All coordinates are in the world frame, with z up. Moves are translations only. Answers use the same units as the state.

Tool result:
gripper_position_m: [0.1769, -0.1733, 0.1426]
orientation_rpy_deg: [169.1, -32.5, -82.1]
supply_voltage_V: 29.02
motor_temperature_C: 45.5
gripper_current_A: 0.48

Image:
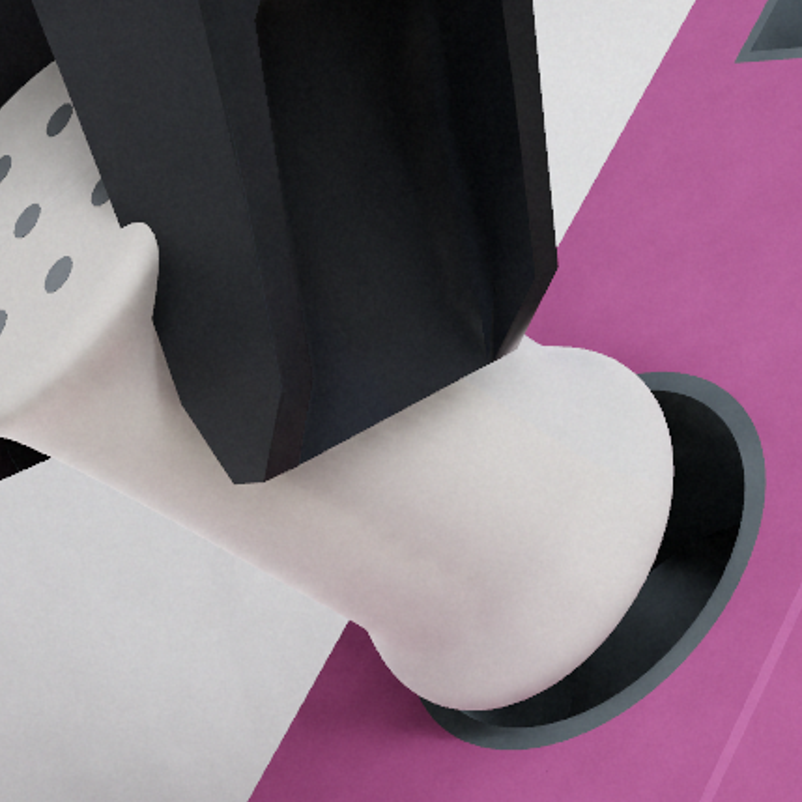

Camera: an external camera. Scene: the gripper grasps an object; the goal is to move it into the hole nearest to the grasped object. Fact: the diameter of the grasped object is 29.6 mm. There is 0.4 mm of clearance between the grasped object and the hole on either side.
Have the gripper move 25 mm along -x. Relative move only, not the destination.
[-0.0250, 0.0000, 0.0000]
